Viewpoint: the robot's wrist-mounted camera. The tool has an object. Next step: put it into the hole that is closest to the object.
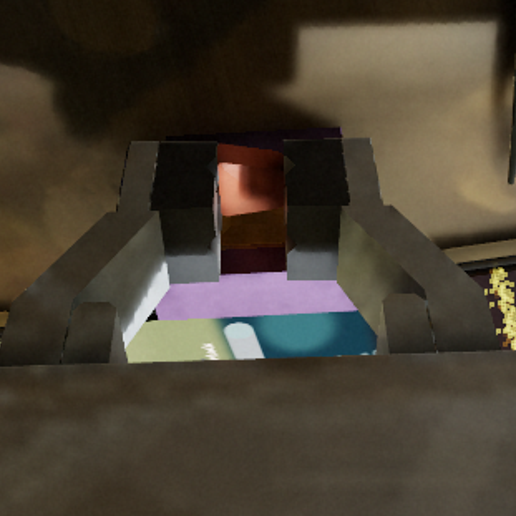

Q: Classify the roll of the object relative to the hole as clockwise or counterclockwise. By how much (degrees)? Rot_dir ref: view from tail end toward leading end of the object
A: Counterclockwise, 6.9°
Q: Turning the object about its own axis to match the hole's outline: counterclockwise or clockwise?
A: Clockwise
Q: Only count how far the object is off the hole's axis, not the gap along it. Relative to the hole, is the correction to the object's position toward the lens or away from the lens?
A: Toward the lens
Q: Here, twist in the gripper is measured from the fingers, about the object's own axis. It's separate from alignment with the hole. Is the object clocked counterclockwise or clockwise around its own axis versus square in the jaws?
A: Counterclockwise
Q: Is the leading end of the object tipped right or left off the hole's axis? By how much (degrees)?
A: Right, 0.6°
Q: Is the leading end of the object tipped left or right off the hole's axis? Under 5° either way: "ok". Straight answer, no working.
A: ok
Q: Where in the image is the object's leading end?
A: (252, 202)
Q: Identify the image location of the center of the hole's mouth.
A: (264, 218)
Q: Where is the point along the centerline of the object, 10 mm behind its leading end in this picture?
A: (247, 164)
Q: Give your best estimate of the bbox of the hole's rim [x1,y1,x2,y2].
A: [213, 192, 316, 245]
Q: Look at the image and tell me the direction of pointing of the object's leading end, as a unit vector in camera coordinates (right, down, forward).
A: [0.06, 0.75, 0.65]
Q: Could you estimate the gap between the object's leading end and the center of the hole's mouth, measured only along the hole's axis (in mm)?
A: 2.3 mm
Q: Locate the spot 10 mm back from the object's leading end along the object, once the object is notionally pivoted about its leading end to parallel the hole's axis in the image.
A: (248, 165)
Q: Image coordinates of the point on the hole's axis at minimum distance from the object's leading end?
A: (263, 210)
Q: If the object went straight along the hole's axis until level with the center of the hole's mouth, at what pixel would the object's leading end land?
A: (253, 210)
